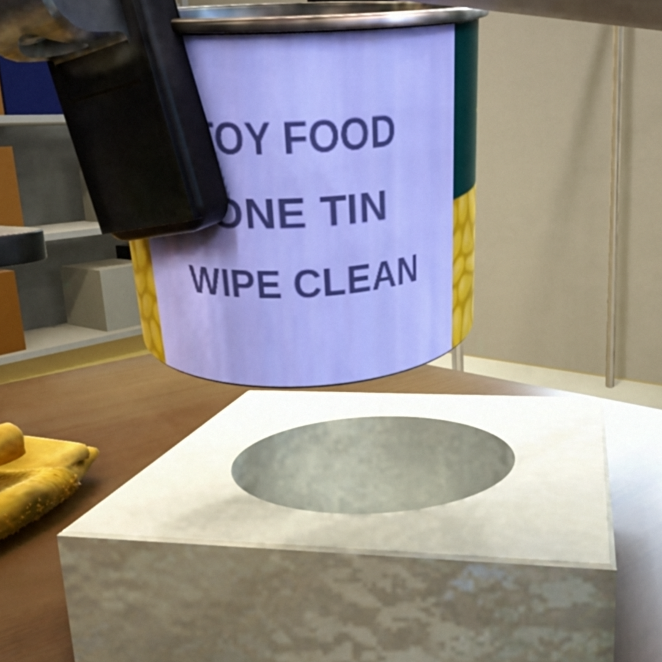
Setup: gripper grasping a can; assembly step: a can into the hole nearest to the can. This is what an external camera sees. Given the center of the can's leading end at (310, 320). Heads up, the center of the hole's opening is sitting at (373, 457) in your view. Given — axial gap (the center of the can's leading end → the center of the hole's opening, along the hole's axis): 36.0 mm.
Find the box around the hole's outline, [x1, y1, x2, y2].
[231, 416, 514, 513]

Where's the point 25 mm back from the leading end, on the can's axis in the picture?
(302, 192)

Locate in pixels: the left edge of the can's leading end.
(146, 328)

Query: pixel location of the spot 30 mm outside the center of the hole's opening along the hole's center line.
(367, 327)

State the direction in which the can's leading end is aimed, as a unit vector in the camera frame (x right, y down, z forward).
[0.02, 0.91, 0.42]

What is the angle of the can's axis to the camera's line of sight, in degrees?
69.3

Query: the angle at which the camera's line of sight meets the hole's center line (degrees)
70.3

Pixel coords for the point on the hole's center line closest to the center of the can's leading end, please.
(366, 300)

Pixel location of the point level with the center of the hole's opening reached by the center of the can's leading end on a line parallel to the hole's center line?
(320, 493)

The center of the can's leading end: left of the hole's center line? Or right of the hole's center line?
left

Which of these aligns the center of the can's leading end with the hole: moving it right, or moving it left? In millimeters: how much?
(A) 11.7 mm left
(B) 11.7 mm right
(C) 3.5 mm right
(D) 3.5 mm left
B

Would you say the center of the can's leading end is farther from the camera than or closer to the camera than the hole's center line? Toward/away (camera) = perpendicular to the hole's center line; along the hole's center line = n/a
closer

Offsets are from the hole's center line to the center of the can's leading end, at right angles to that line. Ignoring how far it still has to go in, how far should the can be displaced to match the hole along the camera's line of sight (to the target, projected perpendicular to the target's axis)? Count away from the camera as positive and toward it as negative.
+20.0 mm

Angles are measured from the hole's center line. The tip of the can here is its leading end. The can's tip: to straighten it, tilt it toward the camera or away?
Toward, by 10.1°.

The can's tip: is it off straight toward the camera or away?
Away, by 10.1°.
